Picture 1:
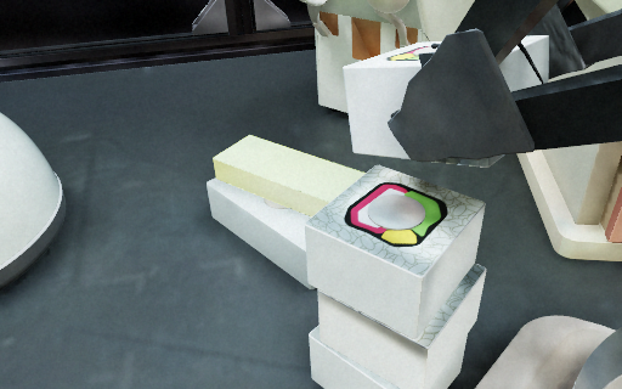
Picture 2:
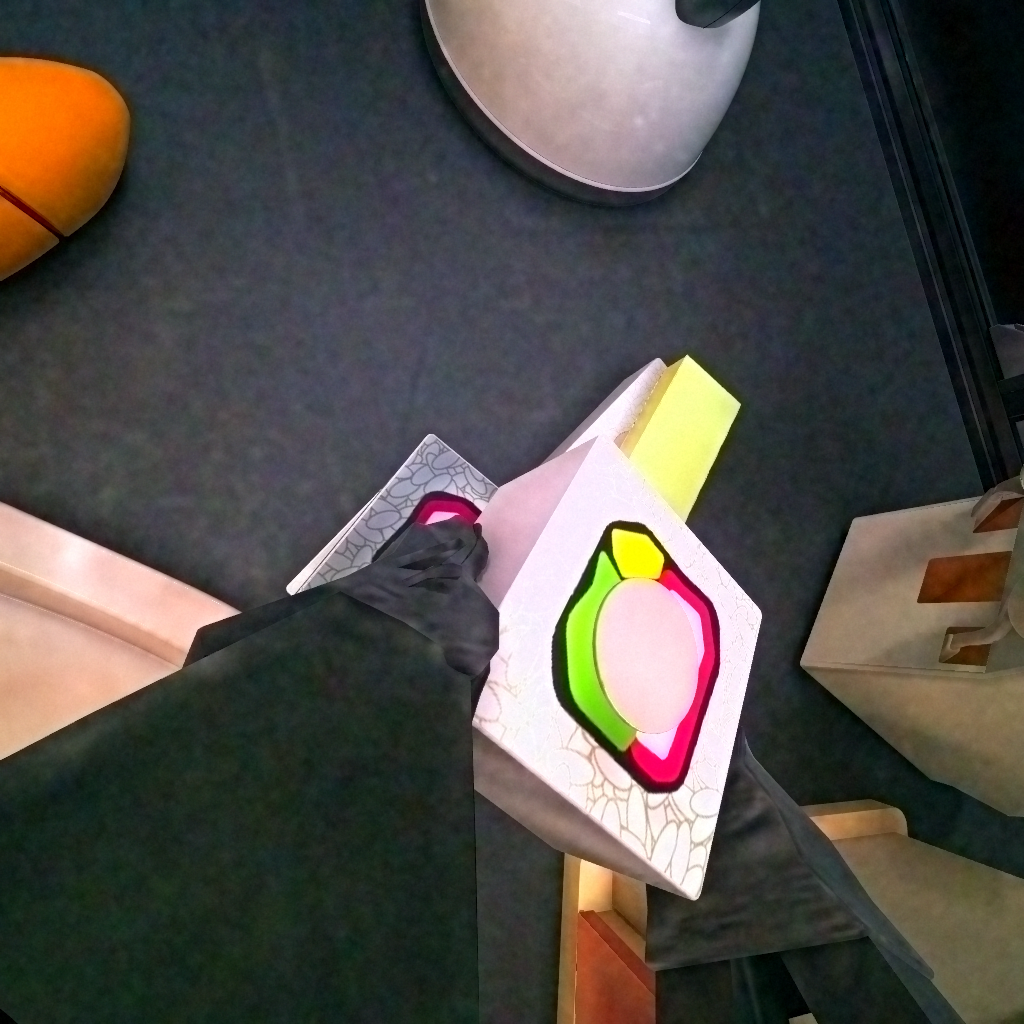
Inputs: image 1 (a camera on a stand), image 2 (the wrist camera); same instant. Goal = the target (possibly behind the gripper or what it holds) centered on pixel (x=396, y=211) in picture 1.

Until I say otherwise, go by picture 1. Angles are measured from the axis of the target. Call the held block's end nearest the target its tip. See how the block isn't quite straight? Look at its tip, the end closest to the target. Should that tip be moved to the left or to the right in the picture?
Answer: Left
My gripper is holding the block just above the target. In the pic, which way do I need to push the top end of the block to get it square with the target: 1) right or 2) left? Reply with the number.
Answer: 1
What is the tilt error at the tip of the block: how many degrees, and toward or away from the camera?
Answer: 12° toward the camera
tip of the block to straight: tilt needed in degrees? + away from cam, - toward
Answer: +12°
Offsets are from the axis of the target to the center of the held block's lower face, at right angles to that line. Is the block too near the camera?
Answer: No
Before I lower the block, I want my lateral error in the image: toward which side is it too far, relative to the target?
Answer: The right.
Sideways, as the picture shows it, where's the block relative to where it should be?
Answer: Too far right
